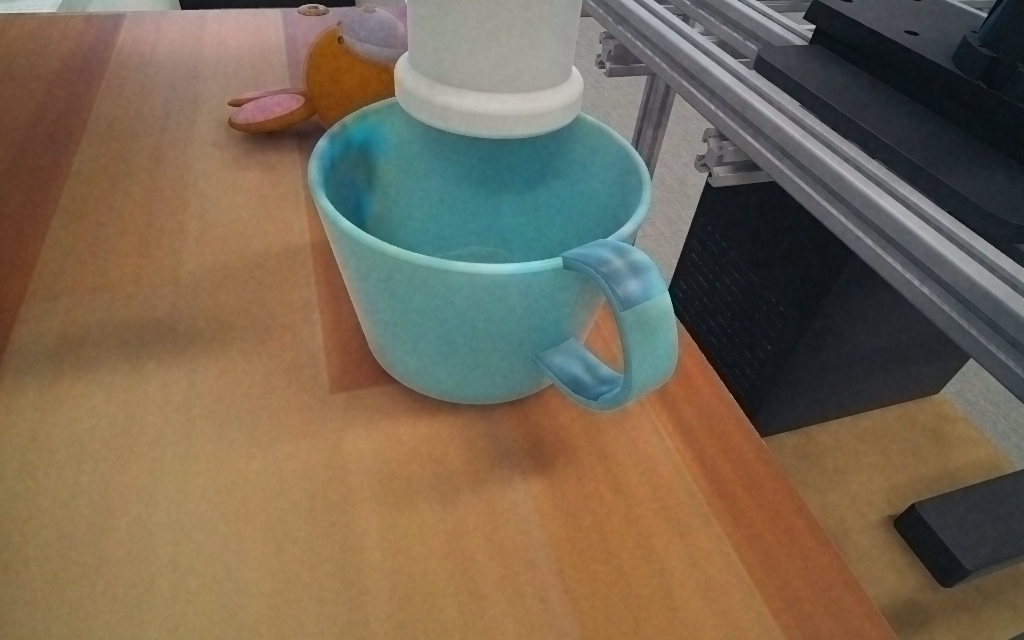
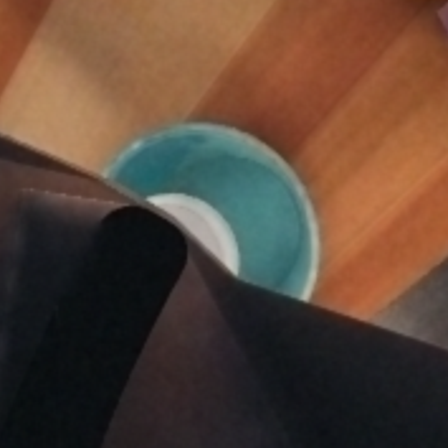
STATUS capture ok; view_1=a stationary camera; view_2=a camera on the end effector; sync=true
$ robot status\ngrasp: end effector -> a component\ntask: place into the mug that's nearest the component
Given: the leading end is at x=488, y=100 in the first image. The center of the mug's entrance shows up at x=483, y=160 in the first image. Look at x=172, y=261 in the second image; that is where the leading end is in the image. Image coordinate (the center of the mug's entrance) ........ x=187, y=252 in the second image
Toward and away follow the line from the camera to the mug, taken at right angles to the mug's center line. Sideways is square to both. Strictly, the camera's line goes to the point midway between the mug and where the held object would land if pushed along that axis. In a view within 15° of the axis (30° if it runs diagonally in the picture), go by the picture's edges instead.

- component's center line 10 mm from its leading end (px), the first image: x=492, y=34
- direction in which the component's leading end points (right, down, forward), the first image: [-0.09, 0.74, 0.66]
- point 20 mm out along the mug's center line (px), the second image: x=157, y=267

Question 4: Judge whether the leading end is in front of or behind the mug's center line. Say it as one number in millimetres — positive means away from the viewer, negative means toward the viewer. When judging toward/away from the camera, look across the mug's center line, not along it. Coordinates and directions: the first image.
0.0

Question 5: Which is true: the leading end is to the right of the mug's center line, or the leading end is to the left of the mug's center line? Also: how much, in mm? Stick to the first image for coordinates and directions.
right, 0.2 mm
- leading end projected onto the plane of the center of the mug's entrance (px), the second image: x=187, y=253
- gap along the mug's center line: 10.9 mm
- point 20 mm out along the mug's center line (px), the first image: x=490, y=41

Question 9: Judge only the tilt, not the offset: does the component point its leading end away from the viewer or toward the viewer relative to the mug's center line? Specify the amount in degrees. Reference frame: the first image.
toward, 3°

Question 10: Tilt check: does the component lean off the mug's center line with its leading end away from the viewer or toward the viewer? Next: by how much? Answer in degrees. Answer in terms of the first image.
toward, 3°

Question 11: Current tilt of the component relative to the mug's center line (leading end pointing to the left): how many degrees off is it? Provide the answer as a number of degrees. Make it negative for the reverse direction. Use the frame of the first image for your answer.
0
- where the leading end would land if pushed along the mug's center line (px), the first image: x=485, y=161
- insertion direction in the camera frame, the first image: [-0.08, 0.71, 0.70]

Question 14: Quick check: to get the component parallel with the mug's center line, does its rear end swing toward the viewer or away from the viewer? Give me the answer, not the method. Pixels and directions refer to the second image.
away

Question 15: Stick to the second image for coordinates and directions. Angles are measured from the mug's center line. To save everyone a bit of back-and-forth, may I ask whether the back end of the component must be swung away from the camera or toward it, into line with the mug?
Away

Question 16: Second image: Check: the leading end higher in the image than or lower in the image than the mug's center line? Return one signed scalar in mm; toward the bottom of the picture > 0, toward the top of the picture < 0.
0.2

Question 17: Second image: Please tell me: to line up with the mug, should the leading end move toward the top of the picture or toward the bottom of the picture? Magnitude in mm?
up, 0.2 mm
